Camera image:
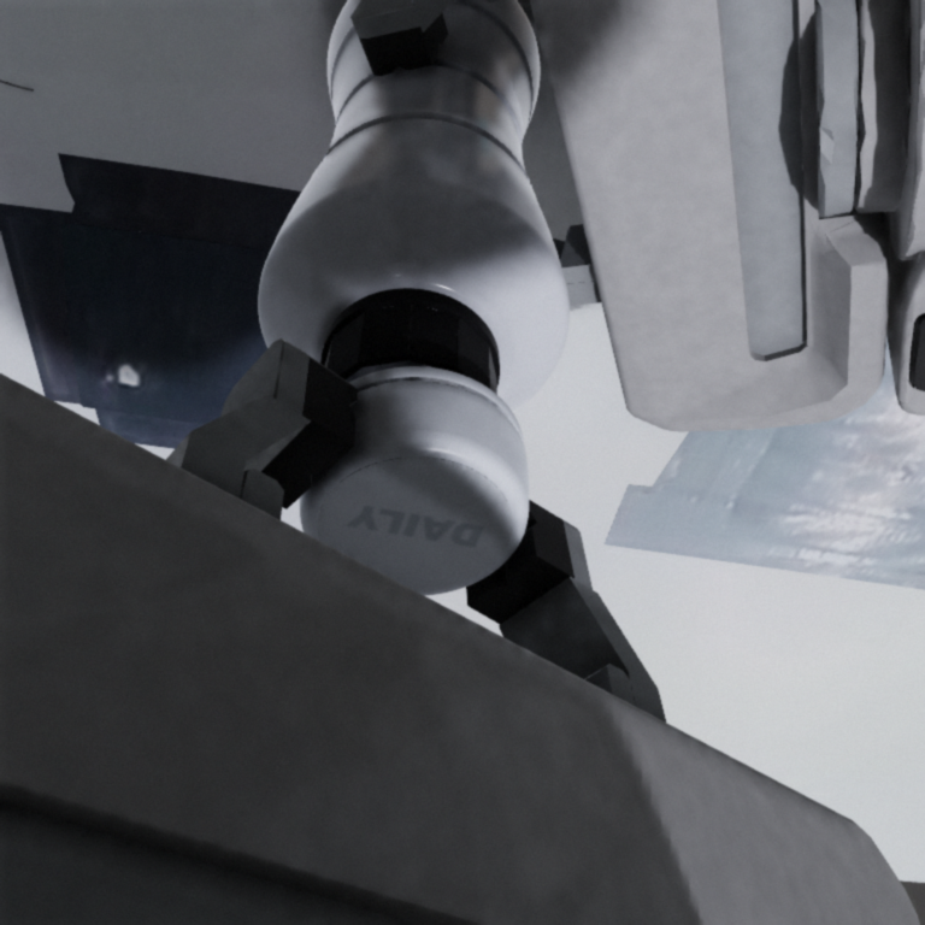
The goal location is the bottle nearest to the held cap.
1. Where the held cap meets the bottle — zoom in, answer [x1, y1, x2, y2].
[240, 240, 620, 620]
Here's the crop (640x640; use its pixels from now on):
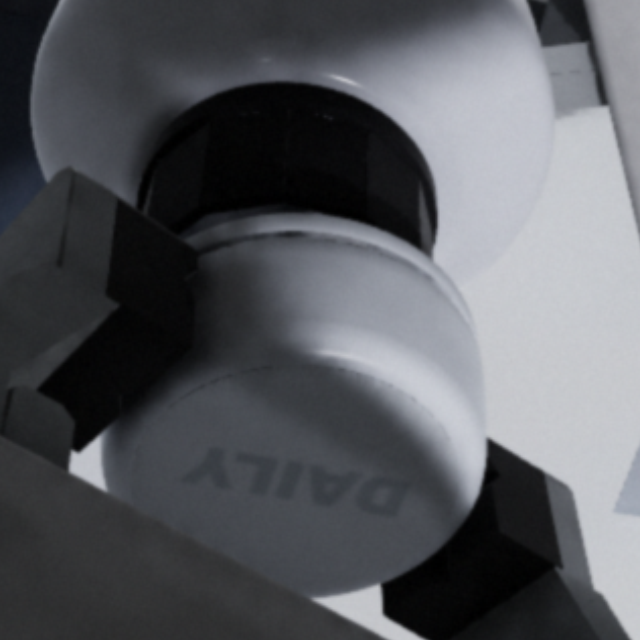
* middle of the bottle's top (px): [280, 314]
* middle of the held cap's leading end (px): [293, 361]
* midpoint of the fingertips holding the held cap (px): [294, 366]
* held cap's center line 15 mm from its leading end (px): [295, 460]
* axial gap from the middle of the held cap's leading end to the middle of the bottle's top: 7.1 mm
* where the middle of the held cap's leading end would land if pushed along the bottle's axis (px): [296, 316]
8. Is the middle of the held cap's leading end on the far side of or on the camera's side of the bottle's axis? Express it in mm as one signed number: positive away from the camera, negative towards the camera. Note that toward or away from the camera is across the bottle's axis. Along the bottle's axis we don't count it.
0.1
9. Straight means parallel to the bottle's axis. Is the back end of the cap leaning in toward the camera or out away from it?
toward
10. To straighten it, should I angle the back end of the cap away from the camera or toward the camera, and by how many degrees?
Away from the camera, 4 degrees
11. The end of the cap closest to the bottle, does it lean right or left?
It leans left.
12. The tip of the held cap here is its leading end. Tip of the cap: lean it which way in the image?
Right
